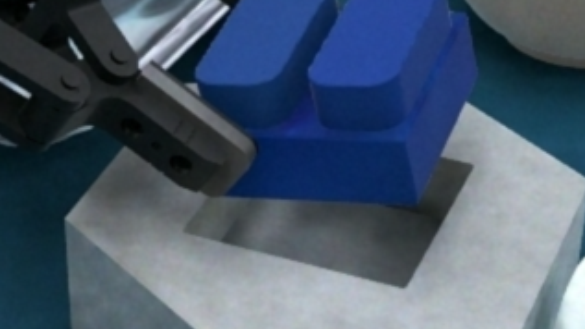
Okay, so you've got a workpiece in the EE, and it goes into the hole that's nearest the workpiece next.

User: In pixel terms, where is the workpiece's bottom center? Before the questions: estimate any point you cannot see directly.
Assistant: (344, 136)
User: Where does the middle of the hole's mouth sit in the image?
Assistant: (332, 197)
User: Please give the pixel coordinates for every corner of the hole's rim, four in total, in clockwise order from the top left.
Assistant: (266, 116), (475, 164), (406, 289), (181, 232)
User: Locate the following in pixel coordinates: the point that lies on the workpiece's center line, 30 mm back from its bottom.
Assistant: (324, 47)
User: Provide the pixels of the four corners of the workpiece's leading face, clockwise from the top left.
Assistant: (279, 72), (479, 77), (418, 209), (206, 198)
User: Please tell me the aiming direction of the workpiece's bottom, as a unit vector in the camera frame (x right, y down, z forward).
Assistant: [0.22, 0.76, 0.62]
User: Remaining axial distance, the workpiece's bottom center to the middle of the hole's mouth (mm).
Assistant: 16.9 mm
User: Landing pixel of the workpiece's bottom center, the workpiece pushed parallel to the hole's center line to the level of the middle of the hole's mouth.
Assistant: (342, 186)
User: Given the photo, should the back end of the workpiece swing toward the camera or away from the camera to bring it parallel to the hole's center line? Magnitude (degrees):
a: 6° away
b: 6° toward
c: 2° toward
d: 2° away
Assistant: d
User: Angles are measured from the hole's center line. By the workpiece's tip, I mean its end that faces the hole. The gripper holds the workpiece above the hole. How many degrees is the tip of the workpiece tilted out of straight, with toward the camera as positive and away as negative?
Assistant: -2°
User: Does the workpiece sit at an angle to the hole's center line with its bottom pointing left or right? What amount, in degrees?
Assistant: Right, 13°
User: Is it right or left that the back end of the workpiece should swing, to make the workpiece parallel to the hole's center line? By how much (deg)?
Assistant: Right, 13°
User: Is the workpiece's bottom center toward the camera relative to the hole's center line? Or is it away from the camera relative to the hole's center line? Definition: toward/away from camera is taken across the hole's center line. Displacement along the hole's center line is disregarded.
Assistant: Away
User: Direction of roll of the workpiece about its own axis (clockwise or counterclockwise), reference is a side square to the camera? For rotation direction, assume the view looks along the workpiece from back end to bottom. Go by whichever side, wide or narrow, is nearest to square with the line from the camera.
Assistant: Clockwise
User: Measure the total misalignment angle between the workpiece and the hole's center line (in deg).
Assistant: 13°
